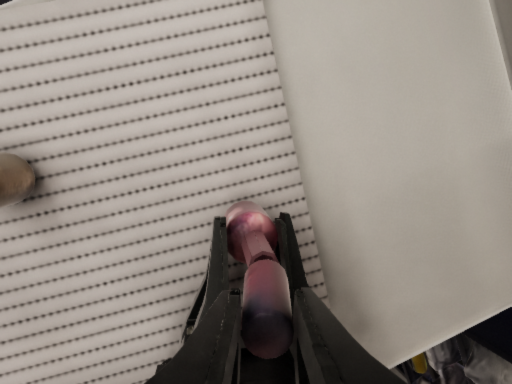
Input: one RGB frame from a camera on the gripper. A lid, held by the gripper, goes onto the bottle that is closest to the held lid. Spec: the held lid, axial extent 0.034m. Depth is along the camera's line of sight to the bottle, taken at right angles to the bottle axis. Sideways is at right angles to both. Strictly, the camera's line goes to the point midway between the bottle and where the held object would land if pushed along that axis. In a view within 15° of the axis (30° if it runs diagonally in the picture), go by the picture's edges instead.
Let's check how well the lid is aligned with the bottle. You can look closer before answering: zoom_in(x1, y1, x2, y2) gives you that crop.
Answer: zoom_in(240, 240, 370, 370)
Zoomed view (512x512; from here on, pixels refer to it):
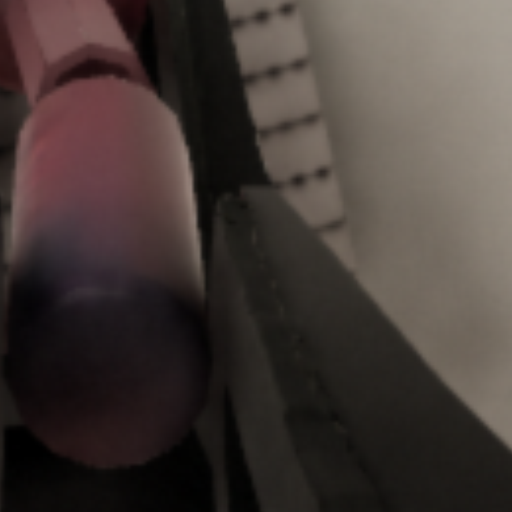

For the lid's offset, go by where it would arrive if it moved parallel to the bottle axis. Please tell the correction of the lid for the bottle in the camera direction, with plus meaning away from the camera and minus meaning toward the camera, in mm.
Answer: -2 mm

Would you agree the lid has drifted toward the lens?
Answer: No

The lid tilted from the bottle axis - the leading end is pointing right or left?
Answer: Right

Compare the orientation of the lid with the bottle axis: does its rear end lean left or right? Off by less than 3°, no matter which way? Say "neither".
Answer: Left
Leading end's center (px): [101, 155]
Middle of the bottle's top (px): [95, 103]
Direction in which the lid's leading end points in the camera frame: [0.01, -0.19, 0.98]

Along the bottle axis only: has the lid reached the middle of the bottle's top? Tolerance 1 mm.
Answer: No
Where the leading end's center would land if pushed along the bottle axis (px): [90, 129]
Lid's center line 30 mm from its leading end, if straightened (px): [174, 332]
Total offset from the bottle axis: 3 mm
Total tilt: 9.1°
